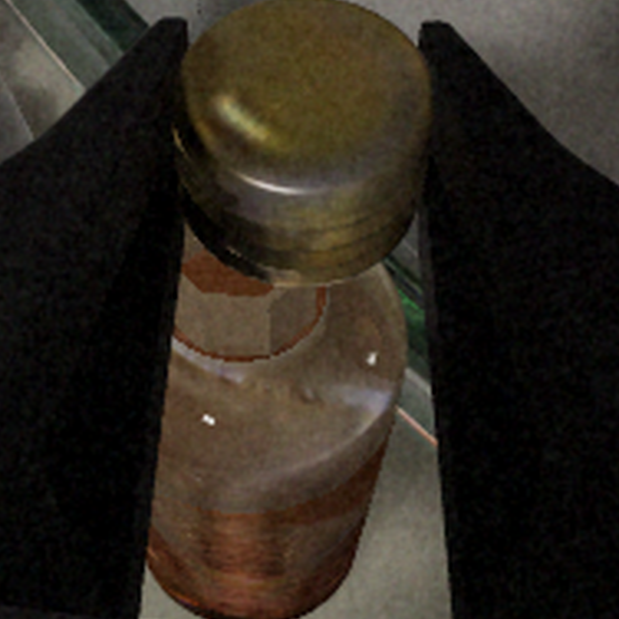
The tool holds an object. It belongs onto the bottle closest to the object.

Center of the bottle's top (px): [236, 236]
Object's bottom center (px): [298, 180]
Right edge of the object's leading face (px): [419, 176]
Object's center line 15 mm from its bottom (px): [302, 103]
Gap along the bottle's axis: 17.3 mm
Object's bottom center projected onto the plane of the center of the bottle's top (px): [297, 259]
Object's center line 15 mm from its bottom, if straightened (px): [300, 94]

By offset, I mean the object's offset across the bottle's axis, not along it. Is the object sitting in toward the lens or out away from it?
in

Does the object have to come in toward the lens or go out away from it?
out

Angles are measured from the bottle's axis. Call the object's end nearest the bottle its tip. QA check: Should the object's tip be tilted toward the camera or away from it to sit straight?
The tip should be tilted 5° toward the camera.

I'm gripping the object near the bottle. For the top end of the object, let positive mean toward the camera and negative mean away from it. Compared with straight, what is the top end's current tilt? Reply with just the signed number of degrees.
5

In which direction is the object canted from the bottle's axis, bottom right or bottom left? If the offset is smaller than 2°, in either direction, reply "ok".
ok
